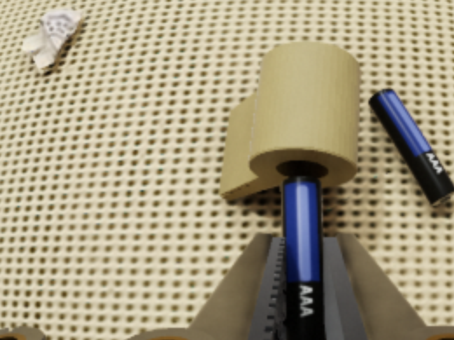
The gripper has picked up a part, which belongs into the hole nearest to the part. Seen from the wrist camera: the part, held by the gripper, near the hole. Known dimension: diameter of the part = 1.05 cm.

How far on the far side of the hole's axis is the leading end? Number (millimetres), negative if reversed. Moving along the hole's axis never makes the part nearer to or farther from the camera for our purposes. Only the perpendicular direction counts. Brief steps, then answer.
Leading end at (301, 181), hole at (302, 170)
Gap along the axis ≈ 4.1 mm
Pushed straight in, it lands at (302, 167)
Its miss has a component of 3.2 px toward the camera
Scale that way ≈ 1.35 px/mm
Offset = 3.2 / 1.35 = 2.4 mm
Answer: -2.4
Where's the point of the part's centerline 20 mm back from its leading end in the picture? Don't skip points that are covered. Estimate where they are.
(303, 256)
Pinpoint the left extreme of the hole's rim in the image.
(275, 168)
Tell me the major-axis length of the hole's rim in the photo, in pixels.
53 px
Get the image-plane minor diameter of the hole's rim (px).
19 px
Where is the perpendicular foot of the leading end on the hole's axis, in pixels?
(301, 184)
